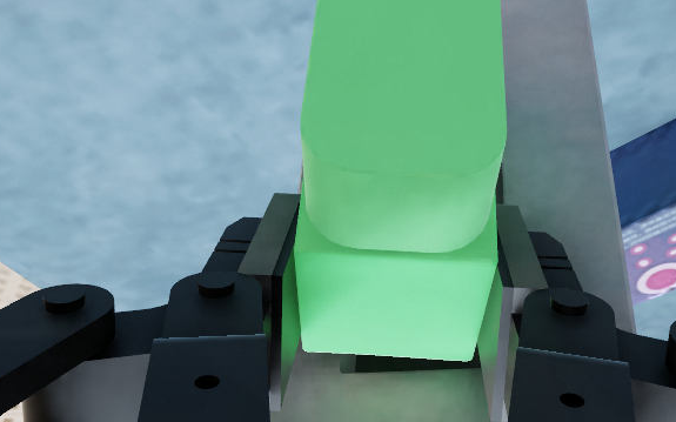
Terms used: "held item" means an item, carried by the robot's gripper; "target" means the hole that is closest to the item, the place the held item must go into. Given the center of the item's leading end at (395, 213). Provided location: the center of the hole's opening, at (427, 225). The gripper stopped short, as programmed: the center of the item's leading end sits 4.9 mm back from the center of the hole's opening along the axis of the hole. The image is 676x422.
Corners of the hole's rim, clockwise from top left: (361, 116), (499, 102), (512, 366), (339, 374)
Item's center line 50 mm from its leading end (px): (409, 43)
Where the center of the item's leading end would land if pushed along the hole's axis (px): (399, 226)
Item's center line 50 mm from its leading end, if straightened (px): (334, 40)
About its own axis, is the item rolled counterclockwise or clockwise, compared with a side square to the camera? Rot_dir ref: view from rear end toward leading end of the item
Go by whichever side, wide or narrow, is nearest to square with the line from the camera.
Counterclockwise
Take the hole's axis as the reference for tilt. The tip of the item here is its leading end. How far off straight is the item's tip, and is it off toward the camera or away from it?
5°, away from the camera
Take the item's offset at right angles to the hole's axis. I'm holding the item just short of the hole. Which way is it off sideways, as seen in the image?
Left.
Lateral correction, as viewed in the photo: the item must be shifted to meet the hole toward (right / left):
Right
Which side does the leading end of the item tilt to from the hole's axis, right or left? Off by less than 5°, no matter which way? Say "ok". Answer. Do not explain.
Left
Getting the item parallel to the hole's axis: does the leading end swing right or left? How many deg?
Right, 13°
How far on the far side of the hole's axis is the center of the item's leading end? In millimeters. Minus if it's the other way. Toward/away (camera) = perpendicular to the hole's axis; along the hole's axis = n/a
2
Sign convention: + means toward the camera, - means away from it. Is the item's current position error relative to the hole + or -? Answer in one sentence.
The error is -.
